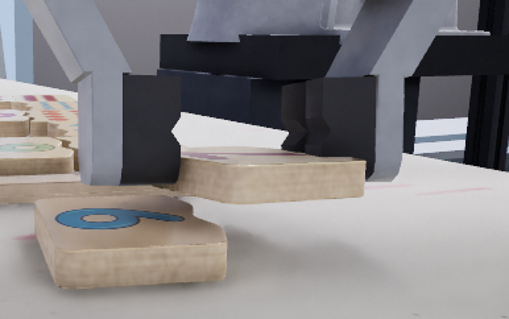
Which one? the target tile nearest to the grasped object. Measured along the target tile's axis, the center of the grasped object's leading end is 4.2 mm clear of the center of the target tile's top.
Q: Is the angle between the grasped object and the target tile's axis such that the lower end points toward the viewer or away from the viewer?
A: toward
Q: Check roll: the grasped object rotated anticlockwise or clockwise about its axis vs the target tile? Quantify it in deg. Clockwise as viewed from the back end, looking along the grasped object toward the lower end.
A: anticlockwise, 14°
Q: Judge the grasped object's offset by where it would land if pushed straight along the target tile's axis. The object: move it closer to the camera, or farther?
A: Closer
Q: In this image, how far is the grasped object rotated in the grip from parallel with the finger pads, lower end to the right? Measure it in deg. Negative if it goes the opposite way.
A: 0
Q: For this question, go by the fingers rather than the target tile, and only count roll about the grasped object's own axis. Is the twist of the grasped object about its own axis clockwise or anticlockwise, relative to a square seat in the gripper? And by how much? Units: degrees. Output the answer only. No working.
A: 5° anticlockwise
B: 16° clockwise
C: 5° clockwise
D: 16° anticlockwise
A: D
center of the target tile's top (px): (125, 217)
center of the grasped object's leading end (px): (242, 187)
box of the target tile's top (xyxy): [31, 193, 243, 251]
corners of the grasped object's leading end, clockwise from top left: (125, 180), (249, 174), (379, 196), (233, 205)
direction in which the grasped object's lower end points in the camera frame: [-0.01, 0.99, 0.13]
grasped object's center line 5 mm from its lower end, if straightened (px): (243, 159)
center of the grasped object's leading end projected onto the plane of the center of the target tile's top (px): (241, 210)
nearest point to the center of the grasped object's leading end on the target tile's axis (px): (125, 193)
